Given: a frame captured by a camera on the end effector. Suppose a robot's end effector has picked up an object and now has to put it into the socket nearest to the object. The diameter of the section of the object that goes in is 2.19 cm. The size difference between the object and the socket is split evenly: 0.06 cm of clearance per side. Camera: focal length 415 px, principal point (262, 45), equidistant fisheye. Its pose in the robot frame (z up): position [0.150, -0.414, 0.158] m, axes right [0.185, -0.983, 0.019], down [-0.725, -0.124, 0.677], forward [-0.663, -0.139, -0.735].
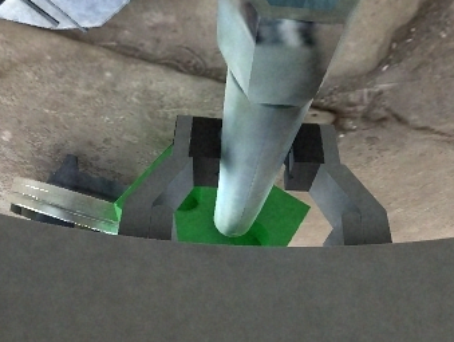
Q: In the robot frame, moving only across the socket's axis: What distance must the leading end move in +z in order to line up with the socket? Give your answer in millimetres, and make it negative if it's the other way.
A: 8.7

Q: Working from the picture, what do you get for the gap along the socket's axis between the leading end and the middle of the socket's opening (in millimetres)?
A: 6.0 mm

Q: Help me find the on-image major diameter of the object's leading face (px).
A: 39 px

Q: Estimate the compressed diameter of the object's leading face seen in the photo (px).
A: 36 px

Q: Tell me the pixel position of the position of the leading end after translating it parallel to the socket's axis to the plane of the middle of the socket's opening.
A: (231, 222)

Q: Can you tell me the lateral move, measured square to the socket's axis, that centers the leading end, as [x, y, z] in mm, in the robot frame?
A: [0.0, -10.2, 8.7]

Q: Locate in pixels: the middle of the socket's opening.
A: (249, 237)

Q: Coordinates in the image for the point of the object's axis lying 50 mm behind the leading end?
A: (239, 195)

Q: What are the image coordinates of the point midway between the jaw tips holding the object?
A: (254, 128)

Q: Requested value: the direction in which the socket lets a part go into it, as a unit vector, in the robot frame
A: [-1.00, 0.00, 0.00]

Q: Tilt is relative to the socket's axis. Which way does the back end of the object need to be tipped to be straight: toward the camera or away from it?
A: The back end needs to be tipped away from the camera.

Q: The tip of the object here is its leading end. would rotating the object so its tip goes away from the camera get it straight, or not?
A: no

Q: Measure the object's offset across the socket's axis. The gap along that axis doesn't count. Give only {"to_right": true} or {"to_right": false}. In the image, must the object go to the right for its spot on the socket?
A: {"to_right": true}

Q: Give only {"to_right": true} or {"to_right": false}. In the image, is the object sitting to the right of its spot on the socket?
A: {"to_right": false}

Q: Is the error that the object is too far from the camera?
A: Yes

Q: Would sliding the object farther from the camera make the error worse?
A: Yes

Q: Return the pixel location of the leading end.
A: (233, 218)

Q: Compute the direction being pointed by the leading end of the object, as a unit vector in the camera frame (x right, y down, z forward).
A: [-0.12, 0.59, 0.80]

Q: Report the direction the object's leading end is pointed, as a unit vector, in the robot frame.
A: [-0.98, -0.06, -0.19]
